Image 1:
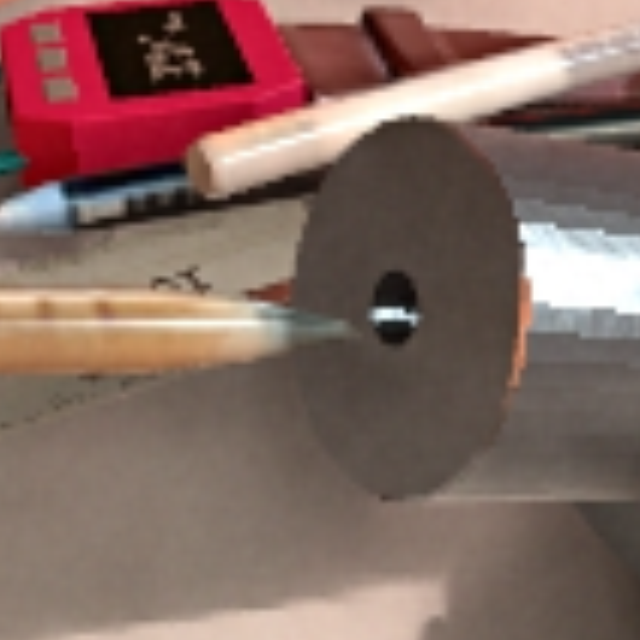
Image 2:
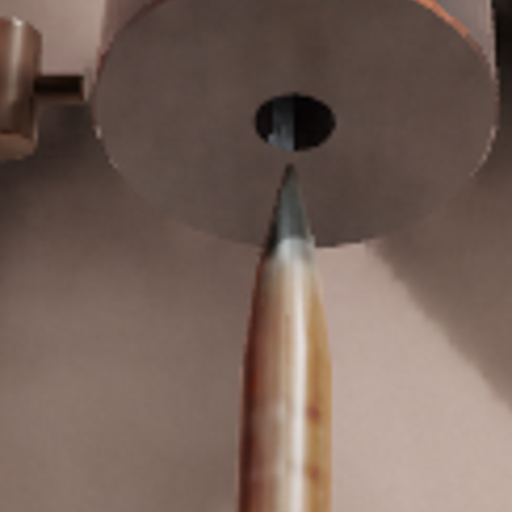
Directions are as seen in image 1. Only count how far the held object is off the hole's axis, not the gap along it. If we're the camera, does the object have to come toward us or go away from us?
toward us

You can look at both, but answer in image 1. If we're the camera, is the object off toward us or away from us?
away from us

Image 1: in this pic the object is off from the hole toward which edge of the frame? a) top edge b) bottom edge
b

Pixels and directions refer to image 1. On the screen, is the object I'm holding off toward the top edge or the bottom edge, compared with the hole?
bottom

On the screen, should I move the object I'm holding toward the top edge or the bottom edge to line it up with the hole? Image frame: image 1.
top
